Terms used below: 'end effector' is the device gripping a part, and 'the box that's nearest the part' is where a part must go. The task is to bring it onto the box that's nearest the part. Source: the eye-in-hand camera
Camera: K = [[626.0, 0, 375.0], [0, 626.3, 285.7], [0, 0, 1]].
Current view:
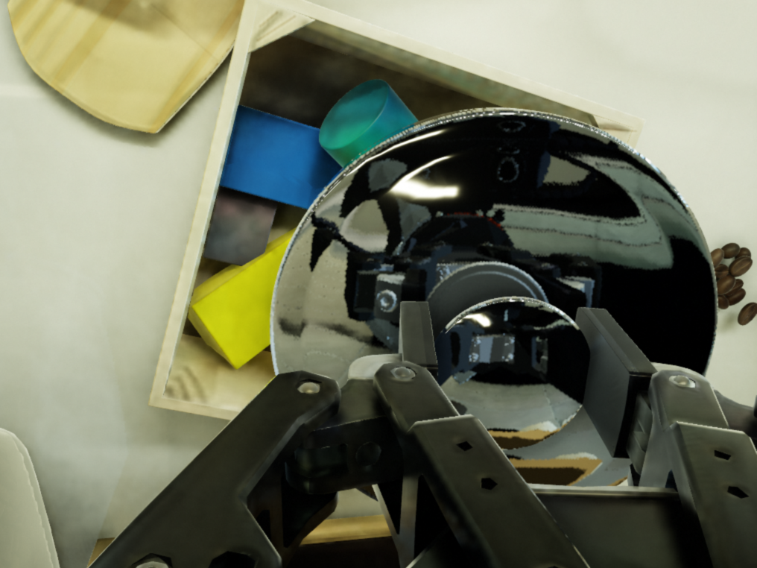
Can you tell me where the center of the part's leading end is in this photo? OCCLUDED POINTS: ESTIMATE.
(483, 320)
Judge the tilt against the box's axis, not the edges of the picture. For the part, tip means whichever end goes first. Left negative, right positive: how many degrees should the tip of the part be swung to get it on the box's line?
-11°
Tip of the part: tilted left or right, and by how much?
Right by 11°
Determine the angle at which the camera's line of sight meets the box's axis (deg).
19
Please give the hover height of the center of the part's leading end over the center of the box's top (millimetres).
17
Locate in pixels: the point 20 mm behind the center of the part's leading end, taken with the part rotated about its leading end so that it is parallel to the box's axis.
(508, 344)
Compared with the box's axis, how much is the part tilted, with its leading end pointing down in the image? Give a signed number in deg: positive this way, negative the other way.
-2
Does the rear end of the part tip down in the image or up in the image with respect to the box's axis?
Down
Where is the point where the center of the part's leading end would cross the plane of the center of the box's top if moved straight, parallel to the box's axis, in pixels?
(466, 304)
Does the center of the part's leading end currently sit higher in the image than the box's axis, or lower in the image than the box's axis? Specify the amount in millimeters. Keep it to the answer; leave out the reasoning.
16 mm lower
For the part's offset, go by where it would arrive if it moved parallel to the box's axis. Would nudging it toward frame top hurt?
No
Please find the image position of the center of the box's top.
(399, 261)
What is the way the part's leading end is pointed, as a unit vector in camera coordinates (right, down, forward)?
[0.01, -0.30, 0.95]
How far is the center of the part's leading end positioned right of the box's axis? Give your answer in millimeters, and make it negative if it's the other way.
23
